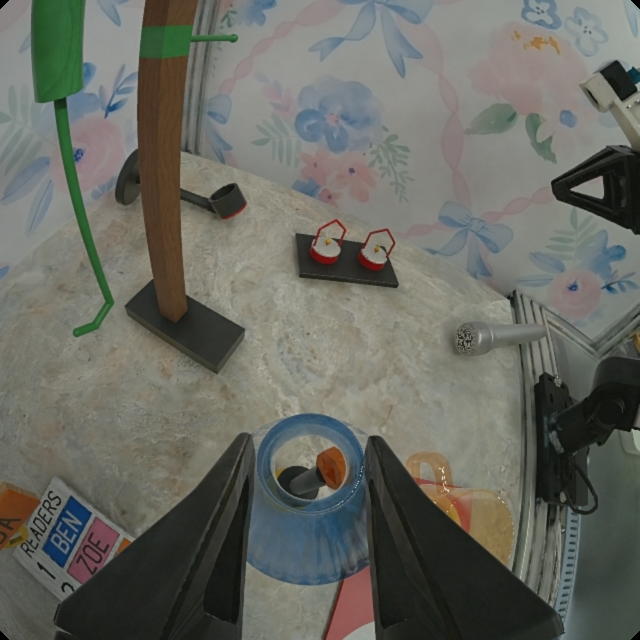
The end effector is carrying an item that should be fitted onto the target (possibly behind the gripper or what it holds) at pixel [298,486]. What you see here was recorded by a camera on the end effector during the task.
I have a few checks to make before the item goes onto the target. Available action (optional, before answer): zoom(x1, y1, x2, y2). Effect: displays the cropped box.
zoom(160, 350, 440, 630)
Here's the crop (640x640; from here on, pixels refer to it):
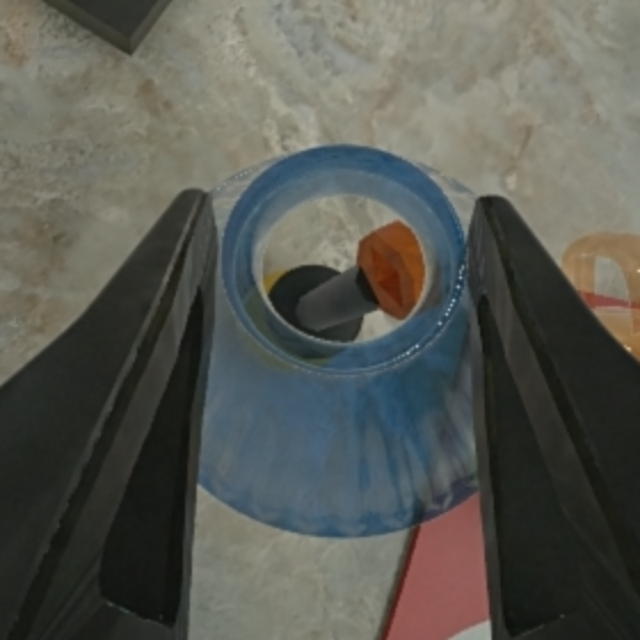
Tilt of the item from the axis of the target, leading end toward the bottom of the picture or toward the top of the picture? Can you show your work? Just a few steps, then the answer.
Leading end at x=341, y=336
50 mm back along its center line: x=342, y=296
If it were straight, that would be at x=414, y=316
The difference has a component of 19.1 px toward the top of the picture
At about 5.8 px/mm, that's 19.1 / 5.8 = 3.3 mm
Its rear end leans asin(3.3 / 50) = 4° that way, so its leading end points toward the bottom of the picture
Answer: Down
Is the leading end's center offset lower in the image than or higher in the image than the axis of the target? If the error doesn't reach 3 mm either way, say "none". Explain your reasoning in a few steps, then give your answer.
Leading end at x=341, y=336, target at x=315, y=311
Gap along the axis ≈ 42.4 mm
Pushed straight on, it lands at x=306, y=345
Its miss has a component of 34.8 px toward the bottom of the picture
Scale that way ≈ 3.32 px/mm
Offset = 34.8 / 3.32 = 10.5 mm
Answer: Lower
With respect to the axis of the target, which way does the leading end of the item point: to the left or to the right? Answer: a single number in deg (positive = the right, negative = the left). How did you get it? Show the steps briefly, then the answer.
Leading end at x=341, y=336
50 mm back along its center line: x=342, y=296
If it were straight, that would be at x=414, y=316
The difference has a component of 68.7 px to the left
At about 5.88 px/mm, that's 68.7 / 5.88 = 11.7 mm
Its rear end leans asin(11.7 / 50) = 14° that way, so its leading end points to the right
Answer: 14
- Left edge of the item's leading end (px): x=135, y=325
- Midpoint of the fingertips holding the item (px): x=344, y=231
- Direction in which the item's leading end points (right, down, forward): [-0.03, 0.65, 0.76]
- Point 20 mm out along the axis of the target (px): x=331, y=303
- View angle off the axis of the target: 13°
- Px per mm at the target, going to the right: 3.4
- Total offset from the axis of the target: 10.8 mm
